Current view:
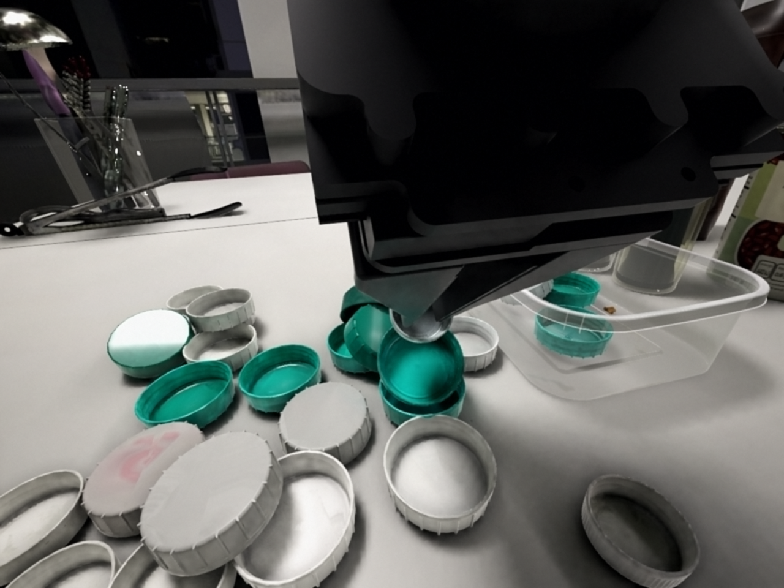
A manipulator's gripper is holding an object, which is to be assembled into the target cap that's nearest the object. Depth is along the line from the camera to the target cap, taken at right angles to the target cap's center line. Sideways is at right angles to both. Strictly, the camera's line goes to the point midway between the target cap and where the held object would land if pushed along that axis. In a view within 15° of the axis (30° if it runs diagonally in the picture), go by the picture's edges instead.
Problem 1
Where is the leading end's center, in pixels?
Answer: [417, 314]
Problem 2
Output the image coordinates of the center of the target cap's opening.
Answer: [421, 358]
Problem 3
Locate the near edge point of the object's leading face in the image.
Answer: [405, 339]
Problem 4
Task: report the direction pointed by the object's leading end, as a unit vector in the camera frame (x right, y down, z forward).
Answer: [-0.10, 0.30, 0.95]
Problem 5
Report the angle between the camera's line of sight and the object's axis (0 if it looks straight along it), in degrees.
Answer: 18 deg
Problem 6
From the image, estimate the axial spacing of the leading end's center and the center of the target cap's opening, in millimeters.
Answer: 11 mm
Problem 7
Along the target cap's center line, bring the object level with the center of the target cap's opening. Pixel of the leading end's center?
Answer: [414, 323]
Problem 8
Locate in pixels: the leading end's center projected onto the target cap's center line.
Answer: [425, 351]
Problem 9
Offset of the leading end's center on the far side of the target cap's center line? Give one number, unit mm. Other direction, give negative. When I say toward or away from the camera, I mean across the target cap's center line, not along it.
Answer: 15
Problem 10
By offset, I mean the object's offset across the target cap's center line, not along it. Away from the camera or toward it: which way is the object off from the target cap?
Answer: away
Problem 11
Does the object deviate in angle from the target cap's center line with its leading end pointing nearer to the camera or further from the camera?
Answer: Further
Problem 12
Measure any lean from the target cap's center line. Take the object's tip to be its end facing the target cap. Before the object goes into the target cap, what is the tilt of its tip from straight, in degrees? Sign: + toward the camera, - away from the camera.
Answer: -7°
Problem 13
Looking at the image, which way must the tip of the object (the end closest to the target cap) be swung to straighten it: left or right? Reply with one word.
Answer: right
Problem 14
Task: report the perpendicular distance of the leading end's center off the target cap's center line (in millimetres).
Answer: 18 mm
